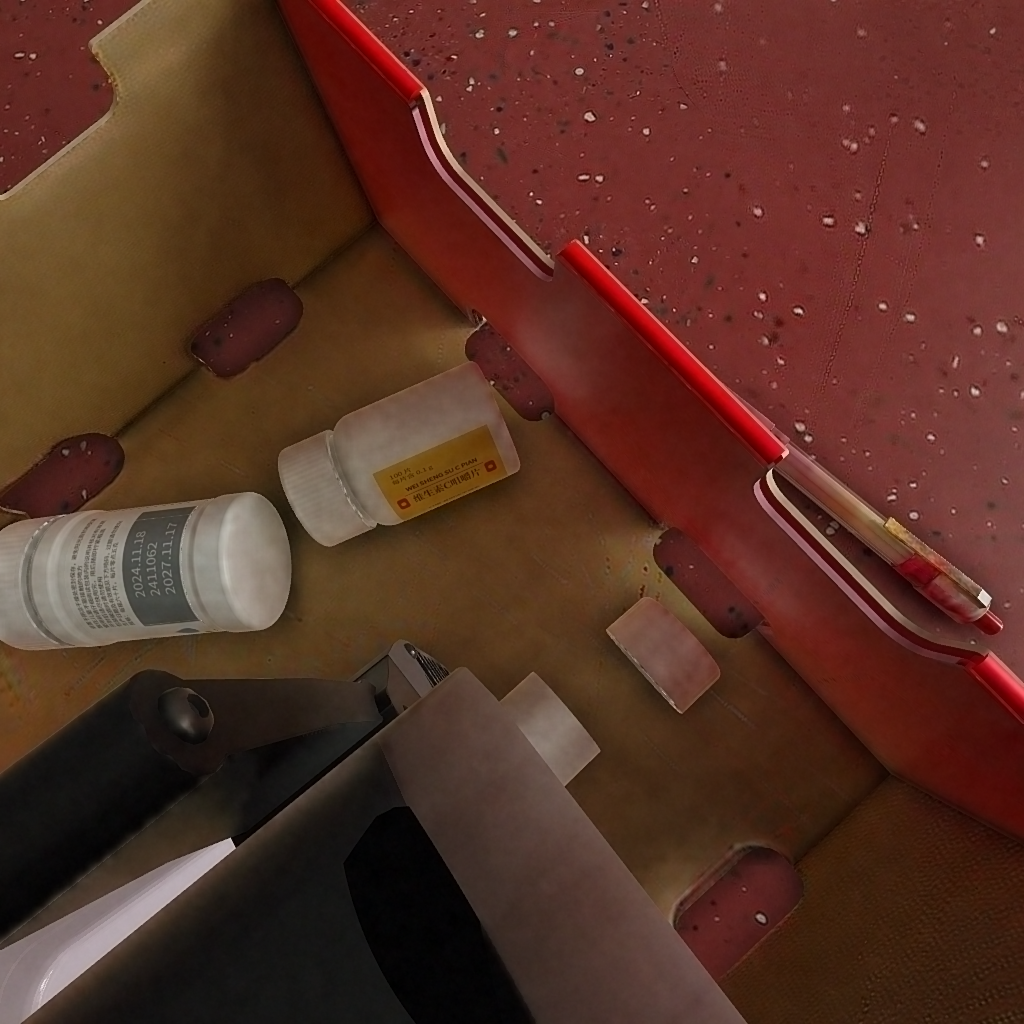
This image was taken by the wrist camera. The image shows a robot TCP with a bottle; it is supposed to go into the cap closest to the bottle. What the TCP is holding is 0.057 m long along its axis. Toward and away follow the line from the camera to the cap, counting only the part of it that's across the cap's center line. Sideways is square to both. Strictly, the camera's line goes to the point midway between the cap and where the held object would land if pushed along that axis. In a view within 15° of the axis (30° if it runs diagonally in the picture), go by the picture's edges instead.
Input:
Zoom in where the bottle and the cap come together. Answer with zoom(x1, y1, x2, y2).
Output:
zoom(460, 580, 750, 870)
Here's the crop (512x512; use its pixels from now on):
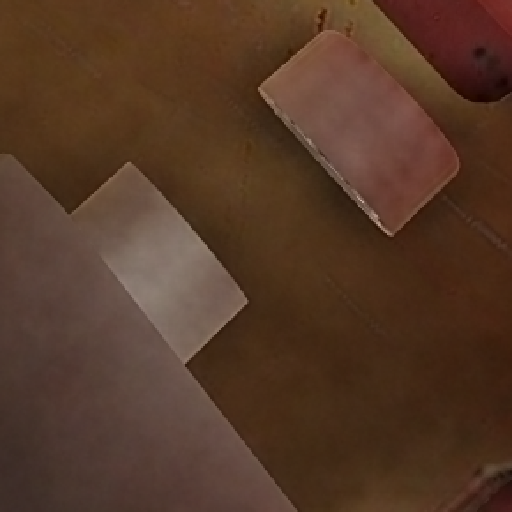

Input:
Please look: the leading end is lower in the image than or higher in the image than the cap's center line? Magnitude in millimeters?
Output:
Higher, 6 mm

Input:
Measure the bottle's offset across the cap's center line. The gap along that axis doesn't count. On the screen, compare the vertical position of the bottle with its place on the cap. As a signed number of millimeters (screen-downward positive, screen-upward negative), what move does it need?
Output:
+6 mm

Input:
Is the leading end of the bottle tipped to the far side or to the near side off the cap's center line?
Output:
Far side

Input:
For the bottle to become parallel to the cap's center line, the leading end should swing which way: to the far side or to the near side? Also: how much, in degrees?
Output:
Near side, 9.4°

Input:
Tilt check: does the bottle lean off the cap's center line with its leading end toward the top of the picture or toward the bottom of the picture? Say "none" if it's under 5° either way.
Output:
none
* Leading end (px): [186, 230]
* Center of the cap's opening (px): [321, 160]
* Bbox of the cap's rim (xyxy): [264, 97, 381, 226]
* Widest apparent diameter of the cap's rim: 174 px
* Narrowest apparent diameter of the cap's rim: 5 px
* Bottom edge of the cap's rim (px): [381, 227]
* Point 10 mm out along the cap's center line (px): [275, 202]
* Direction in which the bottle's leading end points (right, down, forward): [0.76, -0.62, 0.20]
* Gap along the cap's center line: 22 mm
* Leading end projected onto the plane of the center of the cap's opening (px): [297, 129]
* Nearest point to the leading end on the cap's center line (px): [218, 254]
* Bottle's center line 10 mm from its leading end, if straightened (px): [136, 276]
